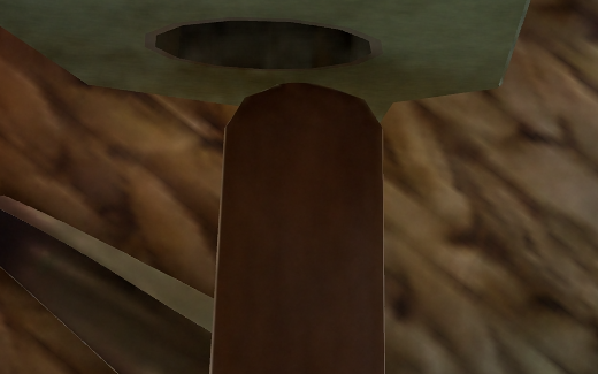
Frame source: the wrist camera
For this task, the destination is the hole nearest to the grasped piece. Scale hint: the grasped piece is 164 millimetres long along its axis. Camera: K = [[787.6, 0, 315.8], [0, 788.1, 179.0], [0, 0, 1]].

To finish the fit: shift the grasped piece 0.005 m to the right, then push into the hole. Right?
No. That move goes the wrong way. Swing the grasped piece's rear end 3.9° toward the viewer, pivoting on its leading end. Move the grasped piece 0.005 m to the left. Then push it straight in.

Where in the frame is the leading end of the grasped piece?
(303, 92)

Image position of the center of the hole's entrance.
(260, 47)

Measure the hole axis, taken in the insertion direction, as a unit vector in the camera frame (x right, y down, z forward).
[0.05, -0.99, 0.16]

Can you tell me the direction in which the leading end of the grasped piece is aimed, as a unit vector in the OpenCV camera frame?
[0.03, -1.00, 0.09]

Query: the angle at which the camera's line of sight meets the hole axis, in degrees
71.7°

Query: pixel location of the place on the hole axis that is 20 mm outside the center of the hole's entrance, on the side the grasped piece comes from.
(249, 236)

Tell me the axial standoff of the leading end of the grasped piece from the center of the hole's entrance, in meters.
0.005 m

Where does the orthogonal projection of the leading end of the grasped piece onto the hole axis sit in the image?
(258, 90)

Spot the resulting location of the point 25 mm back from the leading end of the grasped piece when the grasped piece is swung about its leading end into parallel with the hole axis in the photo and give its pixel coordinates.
(291, 336)

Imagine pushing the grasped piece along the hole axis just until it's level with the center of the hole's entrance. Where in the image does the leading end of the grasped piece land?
(305, 49)
